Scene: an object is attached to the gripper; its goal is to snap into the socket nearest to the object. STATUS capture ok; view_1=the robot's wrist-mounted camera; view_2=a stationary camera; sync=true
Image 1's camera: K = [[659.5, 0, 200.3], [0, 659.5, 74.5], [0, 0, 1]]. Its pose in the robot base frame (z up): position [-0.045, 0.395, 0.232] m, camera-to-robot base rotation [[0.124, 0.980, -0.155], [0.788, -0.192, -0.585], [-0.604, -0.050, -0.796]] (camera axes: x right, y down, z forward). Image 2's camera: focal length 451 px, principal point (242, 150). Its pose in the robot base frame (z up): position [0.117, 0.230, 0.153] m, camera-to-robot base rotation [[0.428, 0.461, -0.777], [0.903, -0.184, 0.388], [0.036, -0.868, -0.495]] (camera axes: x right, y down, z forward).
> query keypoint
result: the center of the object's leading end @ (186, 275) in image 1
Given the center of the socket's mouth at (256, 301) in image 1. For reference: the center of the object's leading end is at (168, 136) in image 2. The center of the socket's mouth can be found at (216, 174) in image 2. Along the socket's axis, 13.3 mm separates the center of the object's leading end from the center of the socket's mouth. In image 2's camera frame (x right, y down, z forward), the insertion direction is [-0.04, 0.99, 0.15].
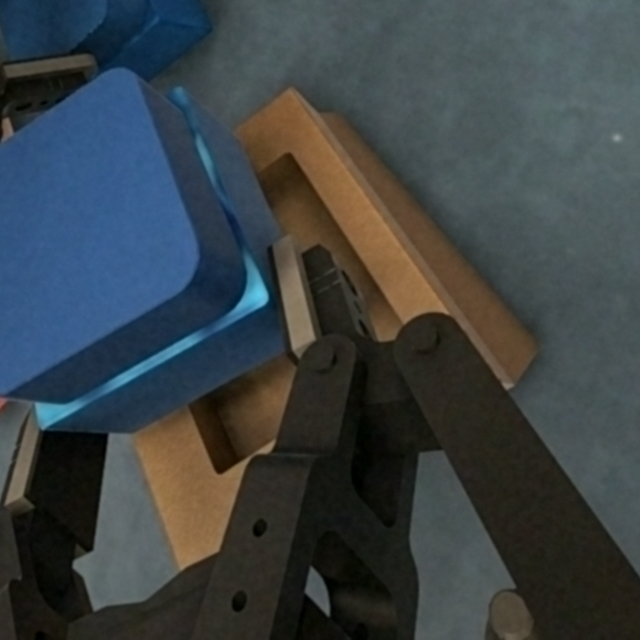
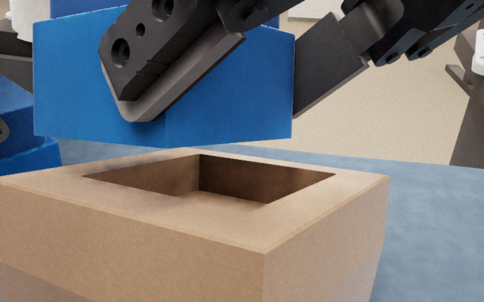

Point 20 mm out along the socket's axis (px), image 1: (225, 292)
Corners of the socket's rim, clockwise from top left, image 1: (131, 267), (289, 149), (418, 345), (217, 477)
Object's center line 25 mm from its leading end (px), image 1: (140, 254)
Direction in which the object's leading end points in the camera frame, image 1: [0.47, 0.45, 0.76]
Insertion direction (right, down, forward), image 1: [0.48, 0.39, 0.79]
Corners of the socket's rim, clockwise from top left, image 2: (78, 176), (199, 153), (337, 173), (248, 212)
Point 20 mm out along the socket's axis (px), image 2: (218, 118)
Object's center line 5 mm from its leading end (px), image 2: (168, 122)
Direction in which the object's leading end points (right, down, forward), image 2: [-0.02, 1.00, 0.10]
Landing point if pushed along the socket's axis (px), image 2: (167, 174)
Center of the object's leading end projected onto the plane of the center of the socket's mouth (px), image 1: (207, 281)
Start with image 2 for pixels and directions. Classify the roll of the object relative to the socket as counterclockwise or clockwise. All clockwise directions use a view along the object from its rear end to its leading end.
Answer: Clockwise
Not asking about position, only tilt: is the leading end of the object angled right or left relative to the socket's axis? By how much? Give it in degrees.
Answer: 1° right
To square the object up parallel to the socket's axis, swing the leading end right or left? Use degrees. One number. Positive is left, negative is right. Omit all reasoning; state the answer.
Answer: +1
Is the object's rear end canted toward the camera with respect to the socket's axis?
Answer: No
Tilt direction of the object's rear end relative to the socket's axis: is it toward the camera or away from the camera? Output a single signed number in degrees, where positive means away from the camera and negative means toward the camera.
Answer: +3
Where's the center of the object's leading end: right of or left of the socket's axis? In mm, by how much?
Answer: 17.4 mm left
